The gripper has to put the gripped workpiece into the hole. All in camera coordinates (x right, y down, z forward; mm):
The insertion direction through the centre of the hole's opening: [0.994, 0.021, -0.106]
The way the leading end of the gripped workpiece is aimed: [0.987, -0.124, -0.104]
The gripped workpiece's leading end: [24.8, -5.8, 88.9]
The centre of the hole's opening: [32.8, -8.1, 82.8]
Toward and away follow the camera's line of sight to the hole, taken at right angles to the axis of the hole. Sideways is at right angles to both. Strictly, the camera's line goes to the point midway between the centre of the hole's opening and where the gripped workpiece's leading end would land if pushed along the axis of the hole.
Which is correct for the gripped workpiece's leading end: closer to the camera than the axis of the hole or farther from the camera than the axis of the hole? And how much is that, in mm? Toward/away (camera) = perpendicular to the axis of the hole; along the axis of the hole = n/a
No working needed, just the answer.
5.0 mm farther

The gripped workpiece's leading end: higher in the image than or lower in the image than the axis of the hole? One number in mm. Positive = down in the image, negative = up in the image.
2.9

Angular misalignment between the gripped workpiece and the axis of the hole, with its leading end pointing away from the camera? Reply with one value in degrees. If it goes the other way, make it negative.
0.7

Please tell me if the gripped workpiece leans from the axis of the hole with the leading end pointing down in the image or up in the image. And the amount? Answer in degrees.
8.3 degrees up
